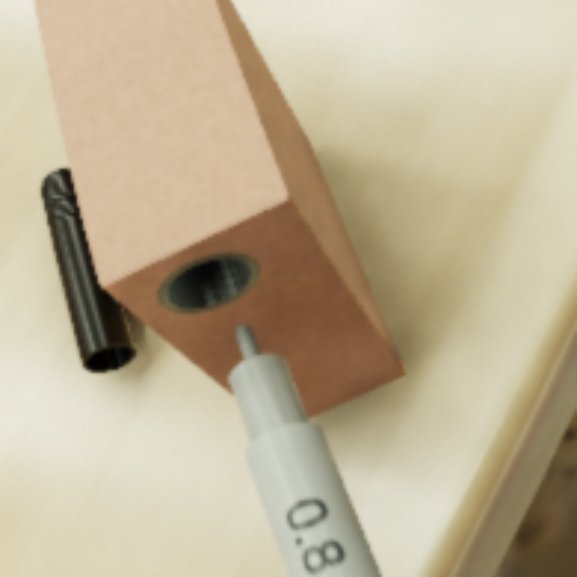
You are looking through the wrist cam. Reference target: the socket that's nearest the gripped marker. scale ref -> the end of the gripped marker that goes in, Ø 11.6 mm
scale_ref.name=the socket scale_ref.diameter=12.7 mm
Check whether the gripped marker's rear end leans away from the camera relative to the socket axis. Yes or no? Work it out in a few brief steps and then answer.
If it were straight, the gripped marker would be seen about 64° from end-on
It's seen about 58° from end-on
Its rear end leans 64 - 58 = 6° toward the camera, so its leading end points away from the camera
Answer: No
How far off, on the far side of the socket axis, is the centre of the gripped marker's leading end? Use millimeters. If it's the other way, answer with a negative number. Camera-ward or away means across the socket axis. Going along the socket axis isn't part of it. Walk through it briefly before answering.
Leading end at (241, 325), socket at (209, 284)
Gap along the axis ≈ 3.2 mm
Pushed straight in, it lands at (235, 307)
Its miss has a component of 30.4 px away from the camera
Scale that way ≈ 3.23 px/mm
Offset = 30.4 / 3.23 = 9.4 mm
Answer: 9.4
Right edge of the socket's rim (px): (251, 270)
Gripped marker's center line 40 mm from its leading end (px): (331, 567)
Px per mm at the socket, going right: 7.0
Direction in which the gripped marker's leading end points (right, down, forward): [-0.40, -0.76, 0.51]
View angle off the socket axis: 61°
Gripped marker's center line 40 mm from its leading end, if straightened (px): (334, 574)
